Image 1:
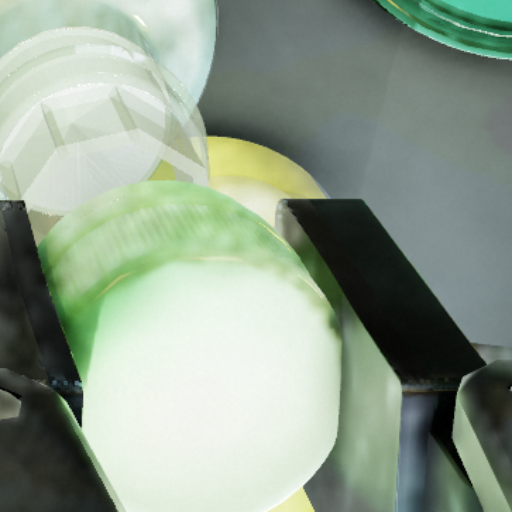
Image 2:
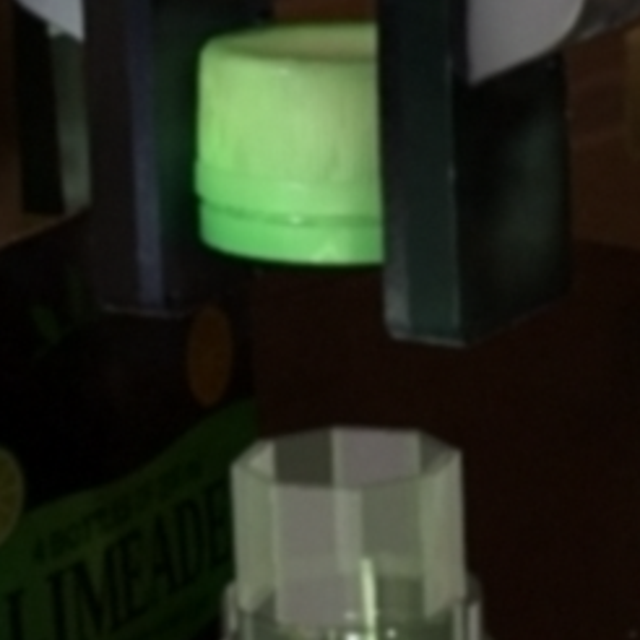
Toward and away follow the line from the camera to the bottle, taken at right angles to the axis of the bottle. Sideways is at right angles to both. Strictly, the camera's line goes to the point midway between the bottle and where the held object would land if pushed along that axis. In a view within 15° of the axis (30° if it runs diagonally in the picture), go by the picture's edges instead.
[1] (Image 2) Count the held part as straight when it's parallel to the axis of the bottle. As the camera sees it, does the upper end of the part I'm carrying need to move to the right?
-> No
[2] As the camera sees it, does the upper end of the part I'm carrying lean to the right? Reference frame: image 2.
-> Yes
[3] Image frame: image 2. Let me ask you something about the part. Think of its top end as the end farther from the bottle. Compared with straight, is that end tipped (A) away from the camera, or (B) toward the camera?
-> A
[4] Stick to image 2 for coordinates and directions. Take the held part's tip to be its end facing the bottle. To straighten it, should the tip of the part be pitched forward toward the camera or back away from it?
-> The tip should be pitched back away from the camera.
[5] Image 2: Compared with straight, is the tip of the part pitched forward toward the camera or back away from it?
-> The tip is pitched forward toward the camera.
